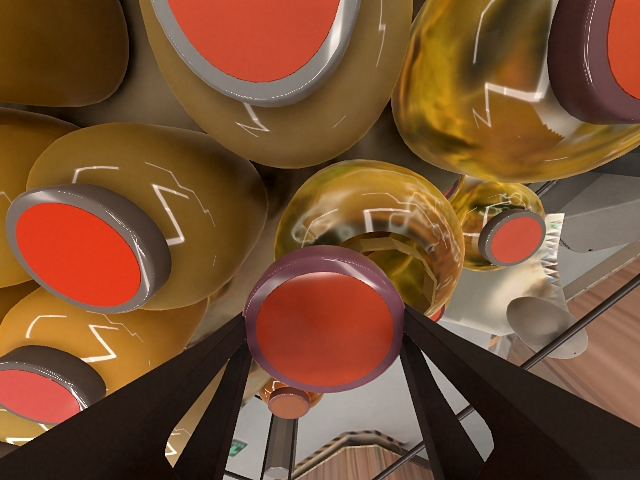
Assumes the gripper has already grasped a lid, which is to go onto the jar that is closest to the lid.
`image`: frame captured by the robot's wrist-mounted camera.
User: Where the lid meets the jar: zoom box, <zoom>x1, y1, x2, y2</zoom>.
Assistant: <zoom>130, 100, 510, 480</zoom>
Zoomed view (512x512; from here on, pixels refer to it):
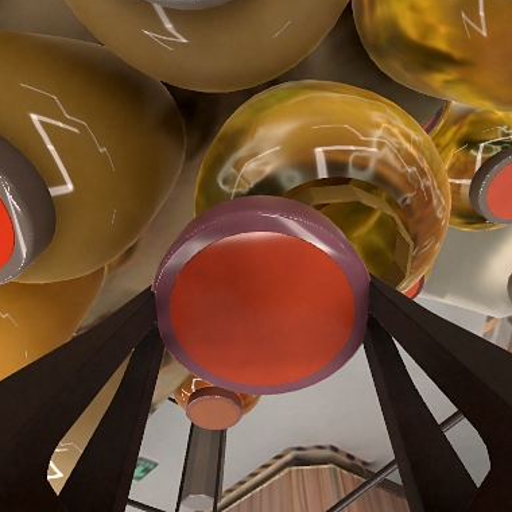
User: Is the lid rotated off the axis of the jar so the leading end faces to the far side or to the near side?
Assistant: far side
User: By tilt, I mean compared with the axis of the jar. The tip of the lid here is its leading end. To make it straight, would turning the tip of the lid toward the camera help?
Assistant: Yes
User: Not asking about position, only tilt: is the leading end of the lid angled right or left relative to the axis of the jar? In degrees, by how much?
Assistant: left, 1°
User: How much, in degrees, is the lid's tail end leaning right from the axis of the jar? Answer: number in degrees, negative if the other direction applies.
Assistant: 1
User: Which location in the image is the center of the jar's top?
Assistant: (335, 266)
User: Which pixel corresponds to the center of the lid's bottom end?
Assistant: (261, 287)
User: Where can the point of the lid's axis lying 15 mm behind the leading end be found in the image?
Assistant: (261, 315)
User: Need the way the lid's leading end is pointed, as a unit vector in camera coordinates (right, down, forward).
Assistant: [0.01, -0.29, 0.96]
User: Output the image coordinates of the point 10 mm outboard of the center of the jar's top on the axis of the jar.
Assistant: (341, 283)
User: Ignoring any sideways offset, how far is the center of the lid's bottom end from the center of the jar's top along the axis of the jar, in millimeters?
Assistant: 11.6 mm
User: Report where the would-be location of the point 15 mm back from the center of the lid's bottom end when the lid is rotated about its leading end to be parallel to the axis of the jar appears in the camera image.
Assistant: (261, 320)
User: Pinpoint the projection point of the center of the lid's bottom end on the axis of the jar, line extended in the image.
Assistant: (342, 286)
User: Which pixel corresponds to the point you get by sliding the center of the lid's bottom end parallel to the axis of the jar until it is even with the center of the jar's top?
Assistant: (261, 267)
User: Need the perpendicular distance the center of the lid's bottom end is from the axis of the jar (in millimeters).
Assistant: 30.0 mm
